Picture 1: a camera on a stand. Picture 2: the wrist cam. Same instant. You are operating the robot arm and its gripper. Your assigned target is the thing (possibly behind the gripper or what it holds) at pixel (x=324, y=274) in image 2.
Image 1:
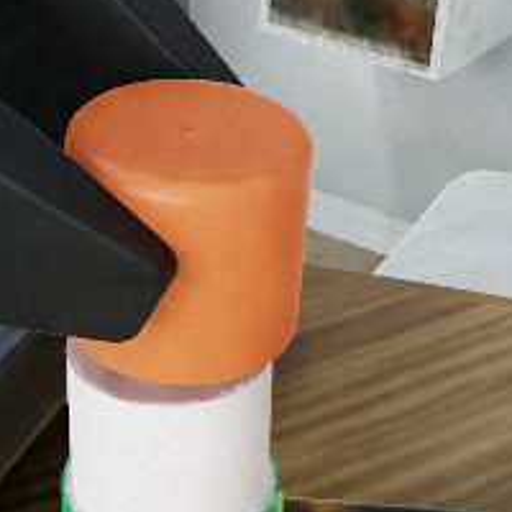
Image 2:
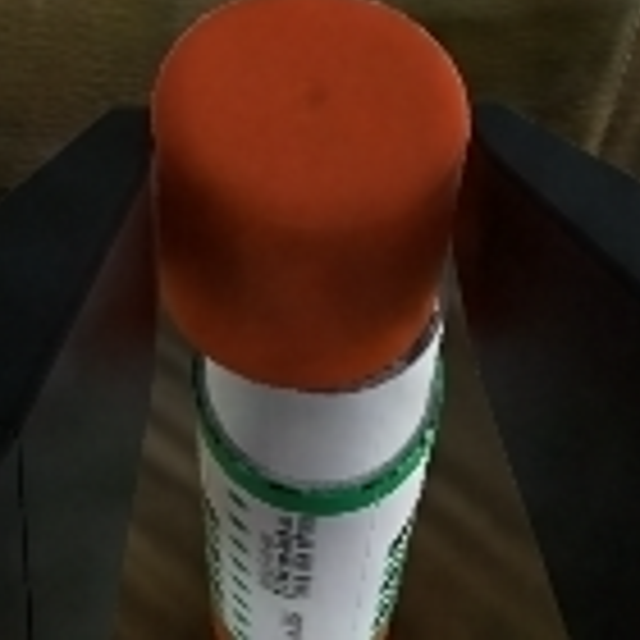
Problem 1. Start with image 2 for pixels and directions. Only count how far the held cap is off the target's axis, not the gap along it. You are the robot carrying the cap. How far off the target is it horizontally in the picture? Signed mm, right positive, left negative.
-2.5 mm

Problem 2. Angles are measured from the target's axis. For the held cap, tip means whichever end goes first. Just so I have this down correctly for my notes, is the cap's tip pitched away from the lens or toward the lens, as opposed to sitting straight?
Toward
